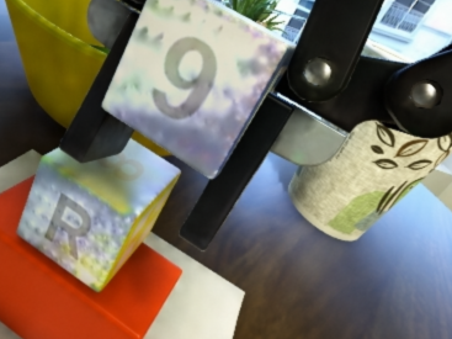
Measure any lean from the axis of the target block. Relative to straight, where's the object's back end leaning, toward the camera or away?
It's leaning away from the camera.

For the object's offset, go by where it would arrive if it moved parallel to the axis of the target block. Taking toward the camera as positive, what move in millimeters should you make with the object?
-7.5 mm

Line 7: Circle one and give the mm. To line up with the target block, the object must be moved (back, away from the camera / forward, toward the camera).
Back, away from the camera, 7.5 mm

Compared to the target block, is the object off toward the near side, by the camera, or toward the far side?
Toward the near side, 7.5 mm.

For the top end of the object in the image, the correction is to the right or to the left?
left

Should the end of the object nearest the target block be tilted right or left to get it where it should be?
right

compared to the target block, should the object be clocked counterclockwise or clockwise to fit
counterclockwise

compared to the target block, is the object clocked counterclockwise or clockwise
clockwise

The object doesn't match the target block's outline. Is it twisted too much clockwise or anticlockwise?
clockwise

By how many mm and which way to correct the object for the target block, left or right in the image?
11.1 mm left

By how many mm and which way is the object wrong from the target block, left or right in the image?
11.1 mm right

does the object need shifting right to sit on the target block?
no
